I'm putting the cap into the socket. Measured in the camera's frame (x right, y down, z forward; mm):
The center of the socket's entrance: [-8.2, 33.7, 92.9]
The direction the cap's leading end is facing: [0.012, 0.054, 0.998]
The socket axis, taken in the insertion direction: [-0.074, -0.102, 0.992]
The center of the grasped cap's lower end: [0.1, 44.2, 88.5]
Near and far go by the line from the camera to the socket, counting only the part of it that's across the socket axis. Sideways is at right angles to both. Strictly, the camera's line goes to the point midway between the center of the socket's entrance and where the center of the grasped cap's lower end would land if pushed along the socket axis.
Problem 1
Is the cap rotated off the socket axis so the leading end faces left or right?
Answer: right

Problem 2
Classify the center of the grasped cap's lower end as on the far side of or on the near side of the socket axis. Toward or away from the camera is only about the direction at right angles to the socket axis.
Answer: far side

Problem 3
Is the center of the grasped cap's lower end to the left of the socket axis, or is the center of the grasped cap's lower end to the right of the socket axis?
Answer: right

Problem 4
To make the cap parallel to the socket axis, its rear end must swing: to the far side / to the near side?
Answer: far side
